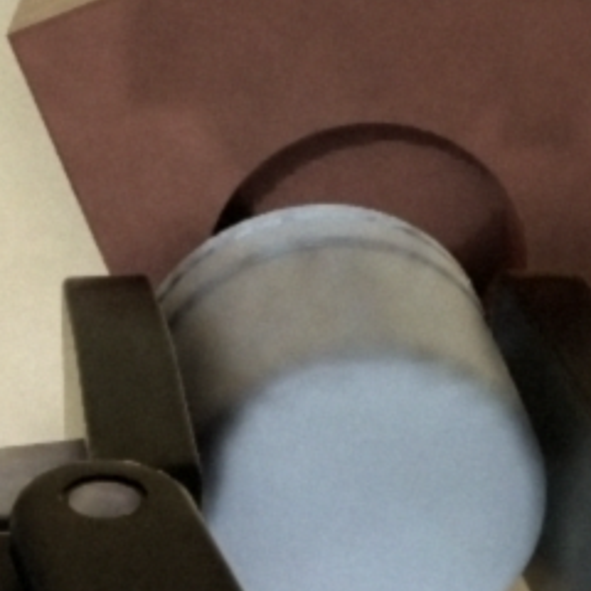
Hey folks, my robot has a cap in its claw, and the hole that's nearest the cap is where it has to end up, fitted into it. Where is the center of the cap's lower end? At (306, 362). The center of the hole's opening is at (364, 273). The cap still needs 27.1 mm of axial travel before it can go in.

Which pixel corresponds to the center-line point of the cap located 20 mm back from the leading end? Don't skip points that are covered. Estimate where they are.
(348, 486)

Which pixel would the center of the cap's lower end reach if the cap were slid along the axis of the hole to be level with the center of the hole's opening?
(292, 256)

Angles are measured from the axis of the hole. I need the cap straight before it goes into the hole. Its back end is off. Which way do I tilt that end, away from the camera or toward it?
Toward the camera.

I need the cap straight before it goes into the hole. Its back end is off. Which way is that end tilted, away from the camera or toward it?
Away from the camera.

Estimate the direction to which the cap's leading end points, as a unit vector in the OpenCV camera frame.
[-0.03, -0.39, 0.92]

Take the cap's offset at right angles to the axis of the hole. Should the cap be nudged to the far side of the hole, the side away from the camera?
Yes

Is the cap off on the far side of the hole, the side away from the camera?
No

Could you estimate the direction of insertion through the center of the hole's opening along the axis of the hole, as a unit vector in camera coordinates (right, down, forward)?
[0.09, -0.29, 0.95]

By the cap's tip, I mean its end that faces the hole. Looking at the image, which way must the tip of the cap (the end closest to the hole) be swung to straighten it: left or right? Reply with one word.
right

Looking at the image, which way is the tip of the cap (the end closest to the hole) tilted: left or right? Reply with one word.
left

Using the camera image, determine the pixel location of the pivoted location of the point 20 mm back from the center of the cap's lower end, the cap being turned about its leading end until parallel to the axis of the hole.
(319, 462)
